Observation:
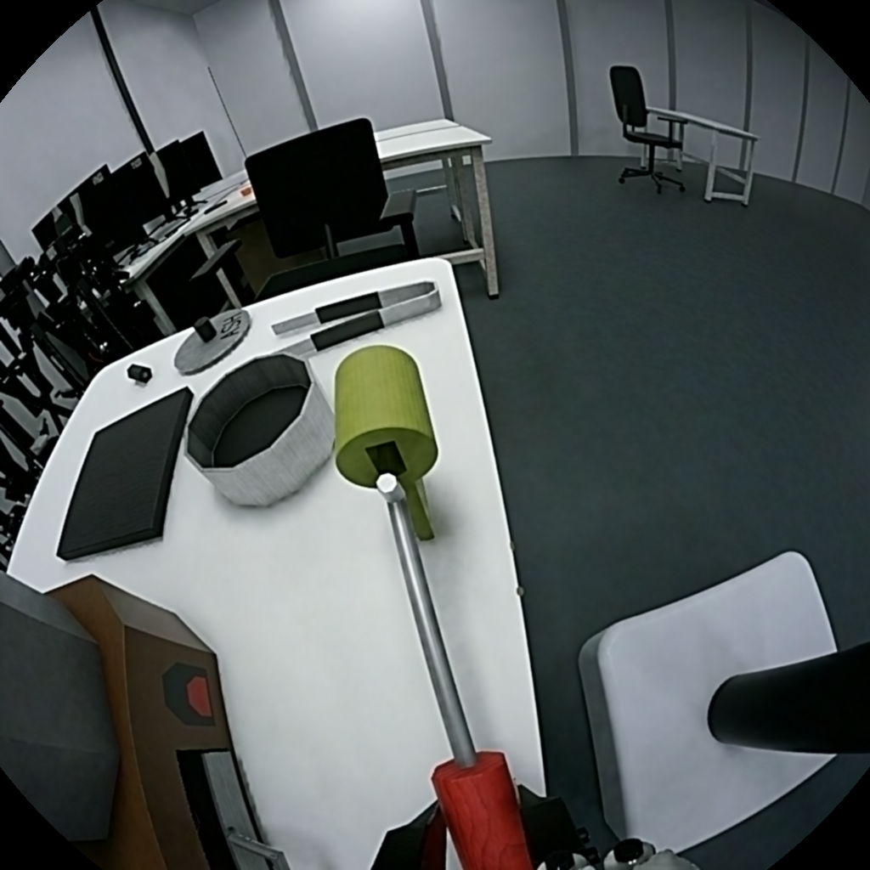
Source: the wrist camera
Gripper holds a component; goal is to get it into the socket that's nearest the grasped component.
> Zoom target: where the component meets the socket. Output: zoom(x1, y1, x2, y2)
zoom(240, 380, 500, 640)
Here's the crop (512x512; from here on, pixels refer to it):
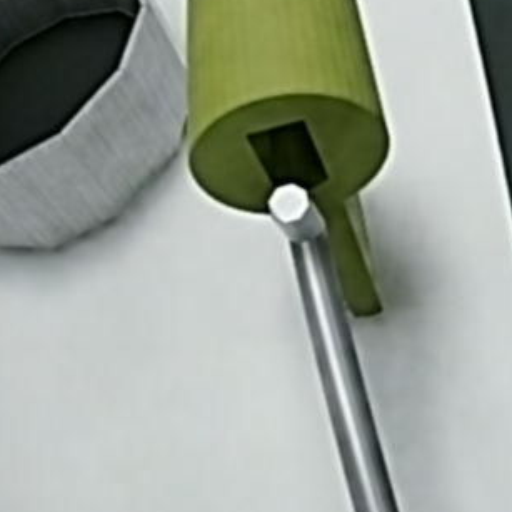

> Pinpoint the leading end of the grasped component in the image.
(295, 203)

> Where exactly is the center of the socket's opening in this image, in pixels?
(290, 160)

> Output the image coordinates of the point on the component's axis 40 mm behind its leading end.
(346, 415)

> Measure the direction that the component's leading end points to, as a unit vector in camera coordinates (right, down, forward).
[-0.25, -0.83, 0.50]

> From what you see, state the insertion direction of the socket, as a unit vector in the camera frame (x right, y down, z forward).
[-0.18, -0.76, 0.63]

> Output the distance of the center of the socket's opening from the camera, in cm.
14.0 cm

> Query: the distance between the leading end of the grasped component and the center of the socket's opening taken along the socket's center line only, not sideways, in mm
7.8 mm

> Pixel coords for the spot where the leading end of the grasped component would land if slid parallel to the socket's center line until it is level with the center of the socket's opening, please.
(291, 169)

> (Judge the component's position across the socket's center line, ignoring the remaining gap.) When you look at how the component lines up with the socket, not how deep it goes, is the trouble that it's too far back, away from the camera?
Yes

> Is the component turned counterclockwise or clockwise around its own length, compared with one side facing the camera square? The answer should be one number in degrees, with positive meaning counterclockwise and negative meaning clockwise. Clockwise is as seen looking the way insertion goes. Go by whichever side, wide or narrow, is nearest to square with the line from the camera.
8.4

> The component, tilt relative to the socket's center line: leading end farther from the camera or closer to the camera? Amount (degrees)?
Closer, 8.6°

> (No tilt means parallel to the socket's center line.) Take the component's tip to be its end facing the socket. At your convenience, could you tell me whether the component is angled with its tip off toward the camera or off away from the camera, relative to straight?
Toward

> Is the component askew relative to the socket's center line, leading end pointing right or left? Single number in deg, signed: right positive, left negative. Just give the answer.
-4.3

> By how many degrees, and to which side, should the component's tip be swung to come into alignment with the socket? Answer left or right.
4.3 degrees, right
